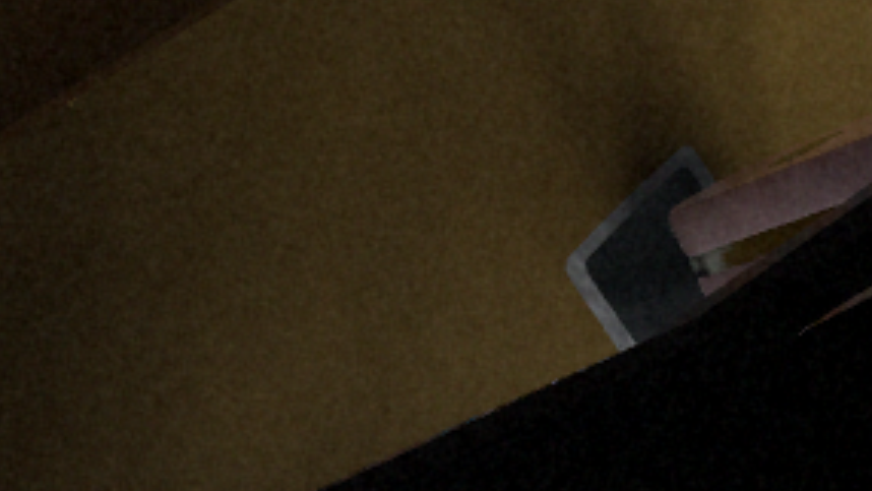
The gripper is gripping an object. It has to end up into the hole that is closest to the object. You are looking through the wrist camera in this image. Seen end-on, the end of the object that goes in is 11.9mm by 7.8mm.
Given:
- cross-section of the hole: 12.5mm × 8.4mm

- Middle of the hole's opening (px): (670, 262)
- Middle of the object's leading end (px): (725, 242)
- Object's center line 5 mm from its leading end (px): (771, 226)
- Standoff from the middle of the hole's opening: 2 mm
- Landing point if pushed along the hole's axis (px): (706, 249)
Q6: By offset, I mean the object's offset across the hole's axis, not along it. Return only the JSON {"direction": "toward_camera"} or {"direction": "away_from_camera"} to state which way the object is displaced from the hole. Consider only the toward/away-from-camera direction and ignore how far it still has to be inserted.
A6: {"direction": "away_from_camera"}
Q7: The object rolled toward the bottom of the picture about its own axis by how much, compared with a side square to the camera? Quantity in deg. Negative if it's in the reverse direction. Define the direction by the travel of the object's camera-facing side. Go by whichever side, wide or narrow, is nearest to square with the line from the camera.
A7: 9
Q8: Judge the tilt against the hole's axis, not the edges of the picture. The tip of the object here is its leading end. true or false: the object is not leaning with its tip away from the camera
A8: false
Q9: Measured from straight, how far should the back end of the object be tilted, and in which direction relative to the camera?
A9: 8°, away from the camera
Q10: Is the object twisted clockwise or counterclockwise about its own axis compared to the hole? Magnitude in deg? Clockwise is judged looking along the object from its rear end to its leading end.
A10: 12° clockwise
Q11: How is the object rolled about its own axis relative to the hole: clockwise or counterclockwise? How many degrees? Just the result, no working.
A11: 12° clockwise
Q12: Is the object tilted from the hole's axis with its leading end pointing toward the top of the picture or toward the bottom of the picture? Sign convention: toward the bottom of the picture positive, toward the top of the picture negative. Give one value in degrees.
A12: -1
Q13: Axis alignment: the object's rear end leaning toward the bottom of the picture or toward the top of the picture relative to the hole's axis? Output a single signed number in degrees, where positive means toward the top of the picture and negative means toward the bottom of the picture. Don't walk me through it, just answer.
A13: -1
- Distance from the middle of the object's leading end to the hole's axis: 4 mm
